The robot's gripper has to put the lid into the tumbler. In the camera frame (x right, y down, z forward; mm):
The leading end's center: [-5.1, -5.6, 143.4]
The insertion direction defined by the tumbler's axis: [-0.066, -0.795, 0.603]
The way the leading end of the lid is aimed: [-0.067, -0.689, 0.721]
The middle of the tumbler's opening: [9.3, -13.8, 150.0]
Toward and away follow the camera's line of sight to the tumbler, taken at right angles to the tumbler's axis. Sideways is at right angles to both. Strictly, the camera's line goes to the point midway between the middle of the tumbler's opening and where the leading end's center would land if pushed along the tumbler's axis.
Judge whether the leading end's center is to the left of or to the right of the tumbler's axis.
Left
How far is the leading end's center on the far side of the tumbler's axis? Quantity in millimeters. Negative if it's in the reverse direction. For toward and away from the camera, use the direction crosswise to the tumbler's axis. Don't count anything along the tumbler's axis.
-2
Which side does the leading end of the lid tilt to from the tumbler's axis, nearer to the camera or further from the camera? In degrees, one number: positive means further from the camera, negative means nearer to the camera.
9
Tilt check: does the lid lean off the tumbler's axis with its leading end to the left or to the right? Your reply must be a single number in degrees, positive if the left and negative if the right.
1
